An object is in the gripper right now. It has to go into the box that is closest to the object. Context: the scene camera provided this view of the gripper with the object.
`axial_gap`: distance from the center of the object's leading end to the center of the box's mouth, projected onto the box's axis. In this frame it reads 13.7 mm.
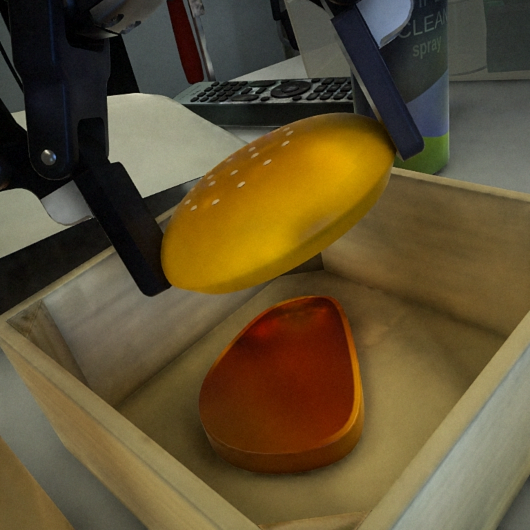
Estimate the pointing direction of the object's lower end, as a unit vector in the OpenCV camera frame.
[0.51, 0.77, 0.39]
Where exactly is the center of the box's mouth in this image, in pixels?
(289, 271)
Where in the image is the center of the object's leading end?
(281, 218)
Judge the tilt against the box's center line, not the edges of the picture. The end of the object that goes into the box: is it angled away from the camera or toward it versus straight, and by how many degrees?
Toward the camera, 10°
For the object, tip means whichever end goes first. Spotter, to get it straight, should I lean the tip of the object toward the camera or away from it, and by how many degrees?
Away from the camera, 10°
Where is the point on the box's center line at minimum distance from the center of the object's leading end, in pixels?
(280, 231)
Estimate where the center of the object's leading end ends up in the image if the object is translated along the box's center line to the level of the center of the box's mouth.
(289, 257)
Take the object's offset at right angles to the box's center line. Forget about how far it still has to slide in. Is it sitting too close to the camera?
No
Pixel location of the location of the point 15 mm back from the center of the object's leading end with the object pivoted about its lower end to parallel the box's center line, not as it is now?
(271, 171)
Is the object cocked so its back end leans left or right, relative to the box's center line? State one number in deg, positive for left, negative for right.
19
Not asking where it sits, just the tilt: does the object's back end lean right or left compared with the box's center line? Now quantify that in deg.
Left, 19°
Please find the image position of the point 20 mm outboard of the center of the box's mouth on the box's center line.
(276, 212)
